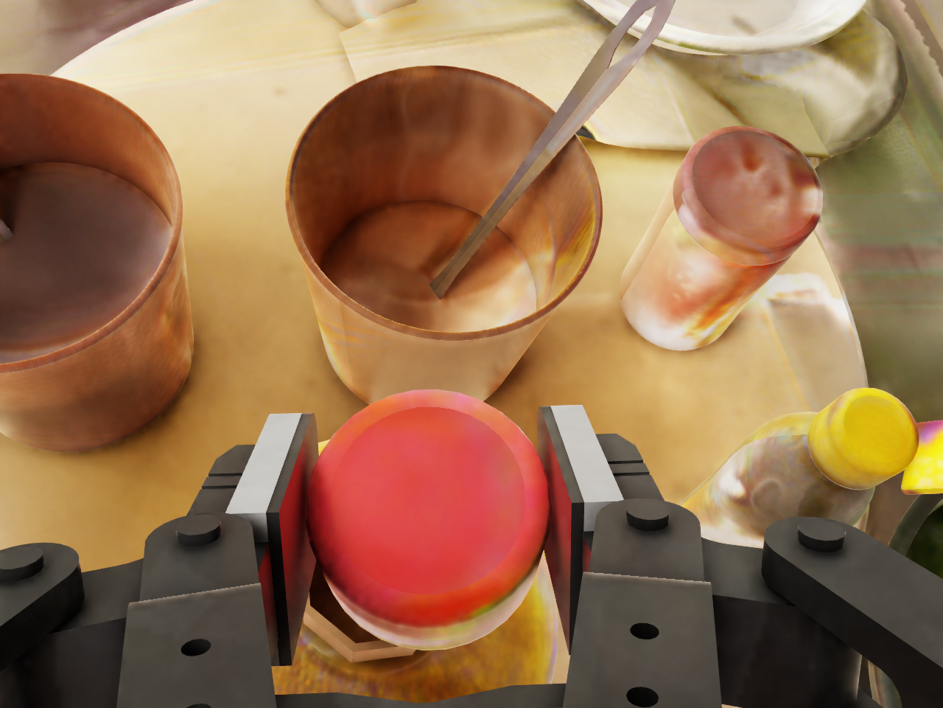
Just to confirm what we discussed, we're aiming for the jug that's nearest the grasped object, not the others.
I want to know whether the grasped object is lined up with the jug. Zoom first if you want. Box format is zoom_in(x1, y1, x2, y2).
zoom_in(220, 308, 620, 708)
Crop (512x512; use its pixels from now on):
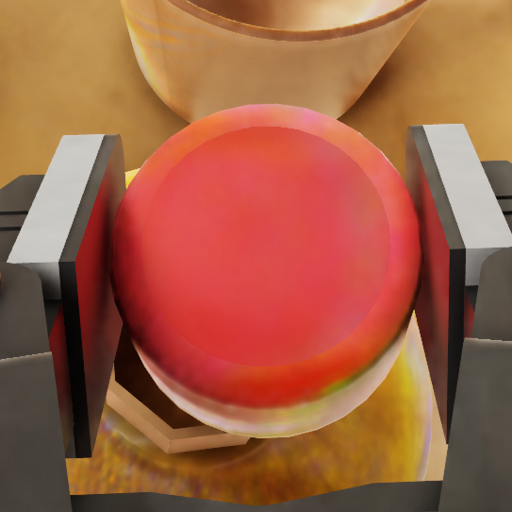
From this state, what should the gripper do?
Tilt the grasped object's back end 6° right and 2° down in the image, pivoting on its lower end. Shift the grasped object 7.6 mm left. Then slide it straight on.
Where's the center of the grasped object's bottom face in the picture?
[270, 294]
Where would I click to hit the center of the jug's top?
[203, 333]
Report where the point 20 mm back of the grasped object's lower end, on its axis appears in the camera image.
[267, 246]
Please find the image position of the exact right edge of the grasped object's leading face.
[410, 294]
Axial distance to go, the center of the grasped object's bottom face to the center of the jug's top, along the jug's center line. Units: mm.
Unclear when looking along the axis: probably 16 to 35 mm. A look from the side would settle it.
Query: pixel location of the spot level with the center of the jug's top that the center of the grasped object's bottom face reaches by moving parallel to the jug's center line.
[256, 329]
